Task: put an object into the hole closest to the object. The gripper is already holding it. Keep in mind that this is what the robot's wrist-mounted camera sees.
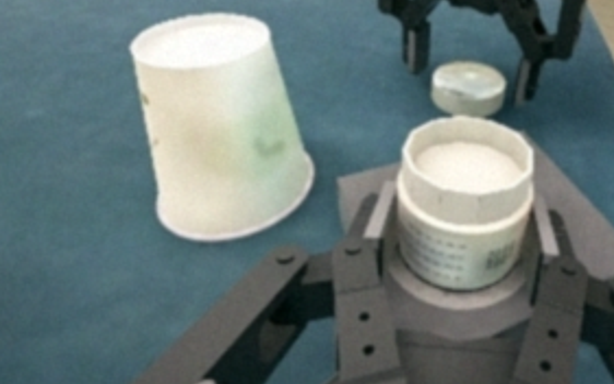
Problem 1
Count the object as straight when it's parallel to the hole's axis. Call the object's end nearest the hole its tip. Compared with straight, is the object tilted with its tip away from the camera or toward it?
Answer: It's tilted with its tip toward the camera.
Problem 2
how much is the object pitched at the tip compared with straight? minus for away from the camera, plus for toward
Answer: +6°
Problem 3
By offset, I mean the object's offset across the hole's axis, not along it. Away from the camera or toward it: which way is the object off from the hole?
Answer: toward
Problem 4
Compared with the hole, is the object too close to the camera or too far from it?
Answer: Too close
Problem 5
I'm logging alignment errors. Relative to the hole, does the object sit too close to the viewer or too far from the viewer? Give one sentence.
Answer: It sits too close to the viewer.
